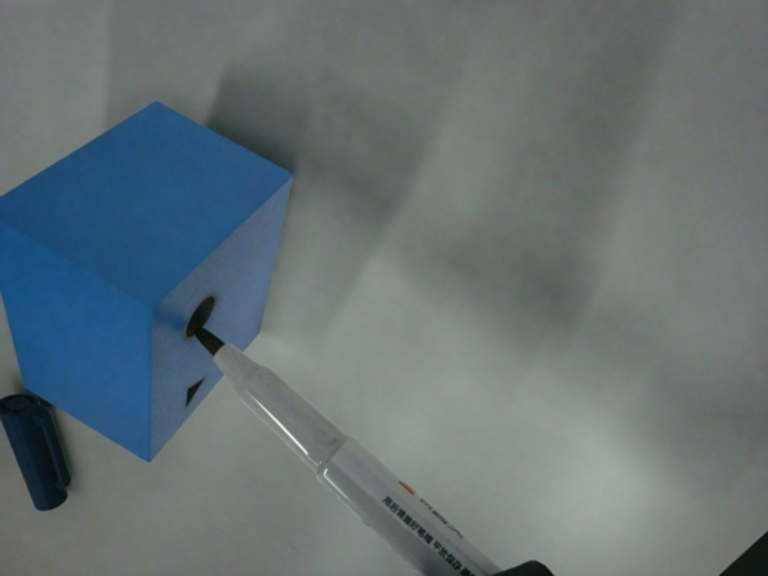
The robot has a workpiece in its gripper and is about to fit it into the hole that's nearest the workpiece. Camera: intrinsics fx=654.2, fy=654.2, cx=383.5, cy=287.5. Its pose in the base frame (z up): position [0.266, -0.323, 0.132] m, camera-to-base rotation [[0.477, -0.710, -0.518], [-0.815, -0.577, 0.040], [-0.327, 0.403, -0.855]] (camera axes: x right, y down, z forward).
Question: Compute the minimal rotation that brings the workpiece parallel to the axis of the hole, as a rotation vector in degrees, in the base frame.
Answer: [8, 1, 9]
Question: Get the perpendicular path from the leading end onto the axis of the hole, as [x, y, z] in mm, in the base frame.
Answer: [2.1, 0.3, -1.2]
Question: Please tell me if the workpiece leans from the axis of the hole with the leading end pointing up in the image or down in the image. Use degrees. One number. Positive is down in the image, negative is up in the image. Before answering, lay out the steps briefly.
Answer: Leading end at (195, 328)
50 mm back along its center line: (391, 508)
If it were straight, that would be at (423, 459)
The difference has a component of 58.3 px down in the image
At about 5.62 px/mm, that's 58.3 / 5.62 = 10.4 mm
Its tail end leans asin(10.4 / 50) = 12° that way, so its leading end points up in the image
So: -12
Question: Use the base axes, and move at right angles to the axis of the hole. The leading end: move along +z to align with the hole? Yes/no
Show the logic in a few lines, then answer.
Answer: Move down in the image ≈ -2.3 mm, along [-0.74, -0.10, 0.66]
Move farther from the camera ≈ -0.5 mm, along [-0.66, -0.09, -0.75]
z: -2.3 × 0.66 + -0.5 × -0.75 = -1.1 mm
So: no
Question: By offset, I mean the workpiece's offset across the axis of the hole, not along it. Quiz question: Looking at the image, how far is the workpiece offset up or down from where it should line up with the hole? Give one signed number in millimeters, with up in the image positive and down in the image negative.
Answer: -2.3 mm
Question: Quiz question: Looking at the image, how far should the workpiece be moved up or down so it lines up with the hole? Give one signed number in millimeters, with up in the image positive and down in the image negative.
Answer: +2.3 mm
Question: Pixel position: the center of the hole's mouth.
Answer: (200, 316)
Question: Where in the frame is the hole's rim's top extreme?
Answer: (213, 296)
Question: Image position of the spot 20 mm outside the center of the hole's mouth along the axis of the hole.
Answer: (289, 368)
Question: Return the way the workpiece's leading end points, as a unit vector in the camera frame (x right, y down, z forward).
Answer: [-0.75, -0.64, 0.14]
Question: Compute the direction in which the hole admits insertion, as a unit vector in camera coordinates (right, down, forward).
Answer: [-0.87, -0.48, 0.11]
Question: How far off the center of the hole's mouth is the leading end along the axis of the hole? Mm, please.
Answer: 0.2 mm
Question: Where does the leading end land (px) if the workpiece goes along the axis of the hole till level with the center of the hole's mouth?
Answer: (194, 327)
